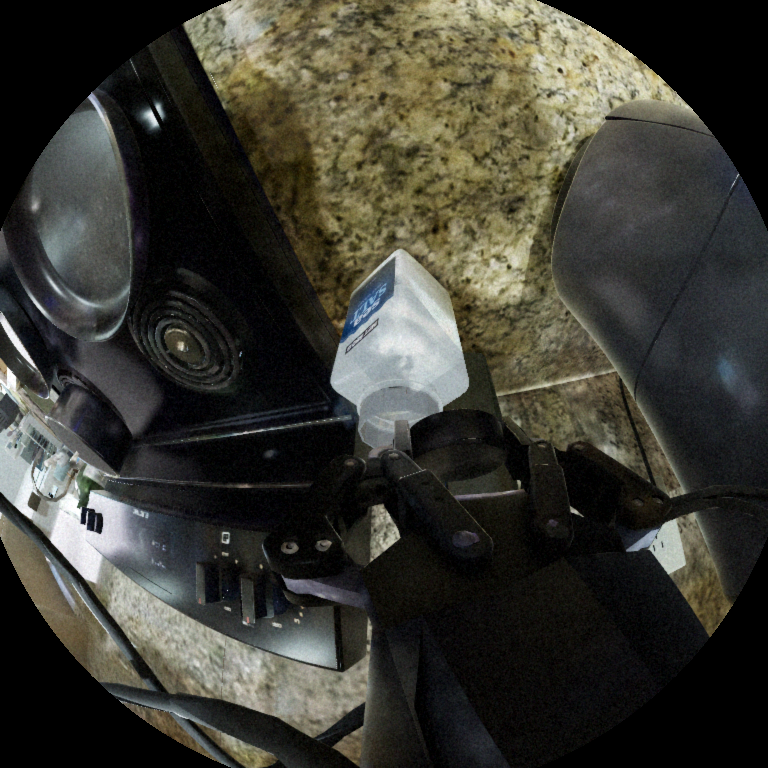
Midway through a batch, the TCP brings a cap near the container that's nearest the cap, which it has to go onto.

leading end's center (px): (454, 435)
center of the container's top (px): (399, 434)
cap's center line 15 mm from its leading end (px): (457, 459)
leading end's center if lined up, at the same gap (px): (399, 442)

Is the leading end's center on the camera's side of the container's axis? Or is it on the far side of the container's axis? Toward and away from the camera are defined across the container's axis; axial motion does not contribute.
camera's side

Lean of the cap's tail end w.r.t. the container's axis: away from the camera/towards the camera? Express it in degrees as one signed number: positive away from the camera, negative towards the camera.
4
